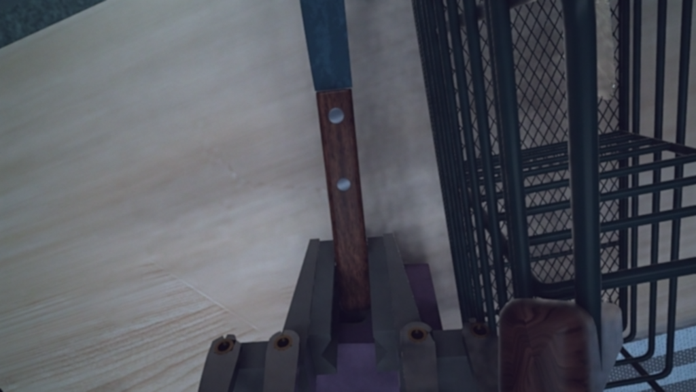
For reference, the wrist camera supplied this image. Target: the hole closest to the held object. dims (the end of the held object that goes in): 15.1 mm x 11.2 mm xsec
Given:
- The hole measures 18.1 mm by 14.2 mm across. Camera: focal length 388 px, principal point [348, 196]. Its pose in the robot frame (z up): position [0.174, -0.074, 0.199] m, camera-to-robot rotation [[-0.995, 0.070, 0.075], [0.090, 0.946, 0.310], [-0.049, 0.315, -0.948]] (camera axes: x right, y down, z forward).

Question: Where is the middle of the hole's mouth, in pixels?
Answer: [346, 313]

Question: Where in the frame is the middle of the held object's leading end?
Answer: [357, 307]

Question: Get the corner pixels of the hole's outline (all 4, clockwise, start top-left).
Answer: [329, 305], [366, 304], [365, 322], [325, 323]

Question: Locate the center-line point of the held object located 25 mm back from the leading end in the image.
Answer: [352, 260]

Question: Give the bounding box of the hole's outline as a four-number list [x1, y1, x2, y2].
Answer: [325, 304, 366, 323]

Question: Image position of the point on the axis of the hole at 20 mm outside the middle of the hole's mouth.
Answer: [342, 275]

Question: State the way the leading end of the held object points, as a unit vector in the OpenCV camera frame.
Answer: [0.10, 0.94, 0.34]

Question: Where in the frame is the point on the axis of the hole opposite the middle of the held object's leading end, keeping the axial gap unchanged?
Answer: [346, 311]

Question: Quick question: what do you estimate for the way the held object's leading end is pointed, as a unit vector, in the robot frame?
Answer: [-0.01, 1.00, -0.03]

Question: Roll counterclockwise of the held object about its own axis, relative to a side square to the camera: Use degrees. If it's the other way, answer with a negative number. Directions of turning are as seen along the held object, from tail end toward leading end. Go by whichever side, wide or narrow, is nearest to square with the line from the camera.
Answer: -0.6

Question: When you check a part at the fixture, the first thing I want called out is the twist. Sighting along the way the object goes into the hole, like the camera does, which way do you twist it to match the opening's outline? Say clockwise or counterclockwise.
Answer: clockwise

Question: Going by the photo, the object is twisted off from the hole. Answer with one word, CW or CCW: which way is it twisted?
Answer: CCW

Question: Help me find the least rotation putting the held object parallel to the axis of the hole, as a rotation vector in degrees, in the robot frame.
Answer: [2, 0, 0]

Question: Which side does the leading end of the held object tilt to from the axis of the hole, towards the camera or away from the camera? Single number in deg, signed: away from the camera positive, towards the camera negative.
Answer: 1.7

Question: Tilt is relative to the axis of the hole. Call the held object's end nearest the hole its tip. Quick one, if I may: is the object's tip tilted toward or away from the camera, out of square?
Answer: Away

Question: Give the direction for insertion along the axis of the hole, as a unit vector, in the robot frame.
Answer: [0.00, 1.00, 0.00]

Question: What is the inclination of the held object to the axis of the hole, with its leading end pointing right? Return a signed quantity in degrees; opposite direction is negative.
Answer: 0.6

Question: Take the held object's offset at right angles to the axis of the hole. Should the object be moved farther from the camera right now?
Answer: No

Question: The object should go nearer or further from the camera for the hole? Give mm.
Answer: Nearer, 2.3 mm.

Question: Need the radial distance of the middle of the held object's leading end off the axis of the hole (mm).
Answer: 5.7
